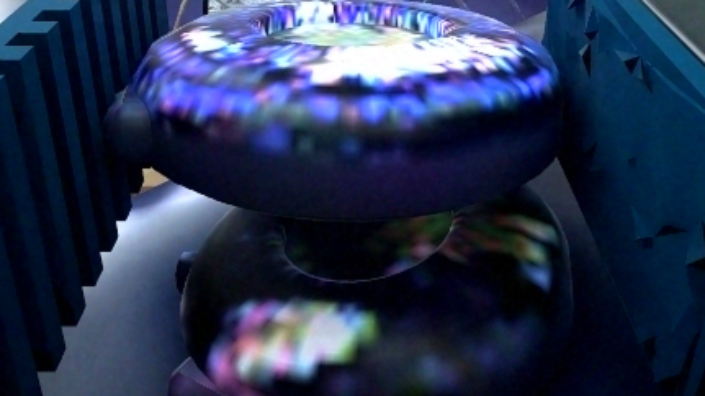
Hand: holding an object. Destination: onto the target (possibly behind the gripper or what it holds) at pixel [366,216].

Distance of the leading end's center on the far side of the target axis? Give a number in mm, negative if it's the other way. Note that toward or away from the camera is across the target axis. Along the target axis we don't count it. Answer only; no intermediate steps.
-0.4

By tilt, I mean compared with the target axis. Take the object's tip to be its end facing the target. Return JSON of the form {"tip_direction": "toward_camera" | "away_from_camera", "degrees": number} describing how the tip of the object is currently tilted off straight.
{"tip_direction": "toward_camera", "degrees": 5}

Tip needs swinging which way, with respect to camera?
Away from the camera.

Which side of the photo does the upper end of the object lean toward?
The right.

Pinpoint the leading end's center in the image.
[350, 127]

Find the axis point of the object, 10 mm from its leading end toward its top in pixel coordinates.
[351, 39]

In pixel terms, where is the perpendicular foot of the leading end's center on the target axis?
[349, 125]

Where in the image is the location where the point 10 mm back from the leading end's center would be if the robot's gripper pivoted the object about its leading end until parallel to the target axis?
[334, 43]

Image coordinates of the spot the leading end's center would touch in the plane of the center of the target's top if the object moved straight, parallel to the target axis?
[366, 218]

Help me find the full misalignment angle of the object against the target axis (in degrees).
12
